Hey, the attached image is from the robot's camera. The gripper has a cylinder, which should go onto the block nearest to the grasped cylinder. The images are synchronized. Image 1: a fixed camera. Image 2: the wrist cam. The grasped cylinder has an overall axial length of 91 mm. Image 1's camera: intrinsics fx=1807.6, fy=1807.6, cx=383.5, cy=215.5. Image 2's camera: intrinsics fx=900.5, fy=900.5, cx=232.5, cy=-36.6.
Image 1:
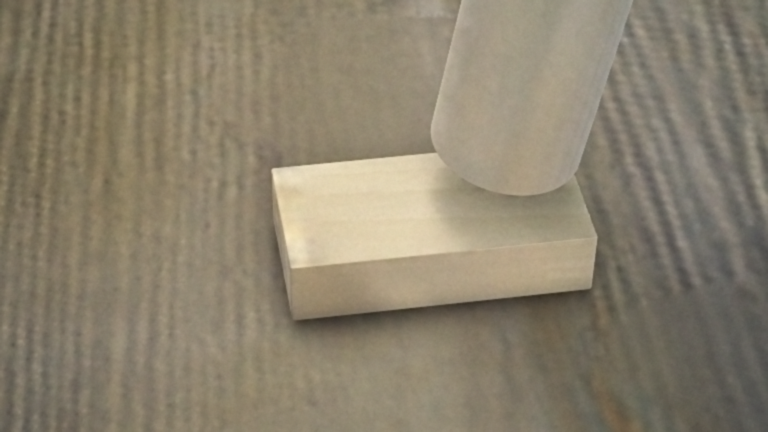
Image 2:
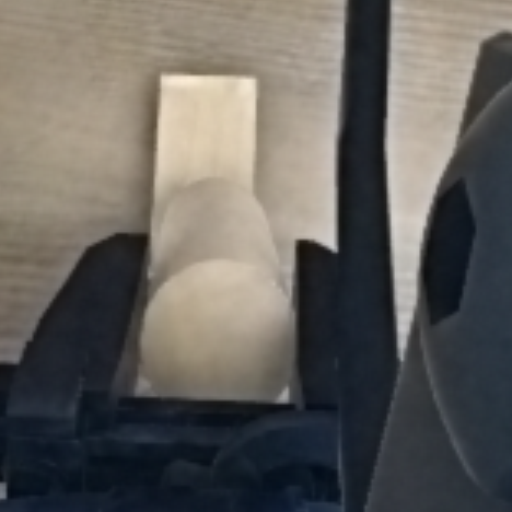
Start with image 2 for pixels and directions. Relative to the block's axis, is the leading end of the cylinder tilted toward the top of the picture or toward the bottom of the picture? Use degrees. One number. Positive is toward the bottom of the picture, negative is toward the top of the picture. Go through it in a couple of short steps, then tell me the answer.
Leading end at [214, 230]
50 mm back along its center line: [215, 280]
If it were straight, that would be at [232, 249]
The difference has a component of 31.6 px toward the bottom of the picture
At about 4.57 px/mm, that's 31.6 / 4.57 = 6.9 mm
Its back end leans asin(6.9 / 50) = 8° that way, so its leading end points toward the top of the picture
Final answer: -8
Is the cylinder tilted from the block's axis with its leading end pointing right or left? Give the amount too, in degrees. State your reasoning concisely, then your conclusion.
Leading end at [214, 230]
50 mm back along its center line: [215, 280]
If it were straight, that would be at [232, 249]
The difference has a component of 16.2 px left
At about 4.34 px/mm, that's 16.2 / 4.34 = 3.7 mm
Its back end leans asin(3.7 / 50) = 4° that way, so its leading end points right
Final answer: 4° right
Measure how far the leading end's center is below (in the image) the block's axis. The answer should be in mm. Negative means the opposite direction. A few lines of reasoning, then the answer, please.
Leading end at [214, 230], block at [204, 175]
Gap along the axis ≈ 11.4 mm
Pushed straight on, it lands at [211, 227]
Its miss has a component of 51.7 px toward the bottom of the picture
Scale that way ≈ 3.47 px/mm
Offset = 51.7 / 3.47 = 14.9 mm
Final answer: +14.9
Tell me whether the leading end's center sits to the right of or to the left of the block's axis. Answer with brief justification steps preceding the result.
Leading end at [214, 230], block at [204, 175]
Gap along the axis ≈ 11.4 mm
Pushed straight on, it lands at [211, 227]
Its miss has a component of 6.9 px right
Scale that way ≈ 3.35 px/mm
Offset = 6.9 / 3.35 = 2.1 mm
Final answer: right
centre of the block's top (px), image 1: [431, 201]
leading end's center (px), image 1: [505, 141]
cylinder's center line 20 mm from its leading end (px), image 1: [528, 64]
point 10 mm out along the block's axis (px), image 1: [433, 163]
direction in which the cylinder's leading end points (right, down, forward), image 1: [-0.16, 0.70, 0.70]
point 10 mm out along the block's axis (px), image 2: [207, 176]
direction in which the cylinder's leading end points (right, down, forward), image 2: [-0.03, 0.07, 1.00]
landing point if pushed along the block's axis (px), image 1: [502, 185]
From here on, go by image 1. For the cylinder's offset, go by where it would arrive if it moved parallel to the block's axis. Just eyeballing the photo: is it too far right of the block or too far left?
It's too far right.
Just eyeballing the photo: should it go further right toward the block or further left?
It should go further left.
